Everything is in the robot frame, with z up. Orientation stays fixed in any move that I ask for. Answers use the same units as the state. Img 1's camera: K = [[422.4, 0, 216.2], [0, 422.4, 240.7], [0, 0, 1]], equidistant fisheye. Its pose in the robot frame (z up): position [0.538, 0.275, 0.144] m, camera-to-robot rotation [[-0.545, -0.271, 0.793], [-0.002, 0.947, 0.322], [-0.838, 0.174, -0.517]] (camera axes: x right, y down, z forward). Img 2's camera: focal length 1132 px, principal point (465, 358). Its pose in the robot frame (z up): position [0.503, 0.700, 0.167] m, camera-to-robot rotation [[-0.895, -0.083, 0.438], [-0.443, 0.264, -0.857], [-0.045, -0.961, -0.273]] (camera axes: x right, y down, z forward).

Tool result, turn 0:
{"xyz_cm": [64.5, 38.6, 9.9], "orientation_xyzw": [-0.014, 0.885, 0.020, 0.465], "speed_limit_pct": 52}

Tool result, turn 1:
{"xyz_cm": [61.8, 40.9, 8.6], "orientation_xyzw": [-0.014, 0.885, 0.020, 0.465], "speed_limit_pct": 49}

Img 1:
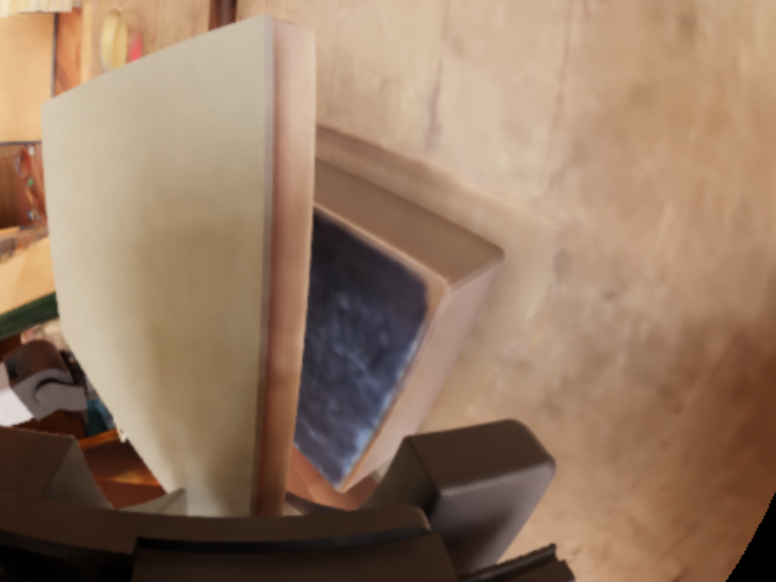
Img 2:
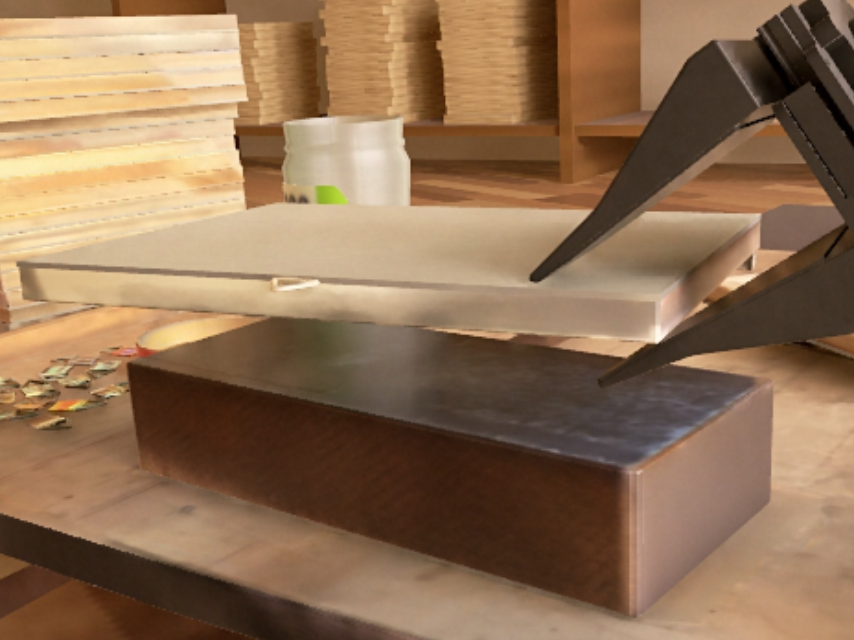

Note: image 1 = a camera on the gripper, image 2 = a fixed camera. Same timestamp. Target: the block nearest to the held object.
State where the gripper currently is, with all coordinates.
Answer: [61.8, 40.9, 8.6]

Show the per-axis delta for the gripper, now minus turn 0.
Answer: [-2.7, 2.3, -1.3]

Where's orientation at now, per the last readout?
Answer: [-0.014, 0.885, 0.020, 0.465]
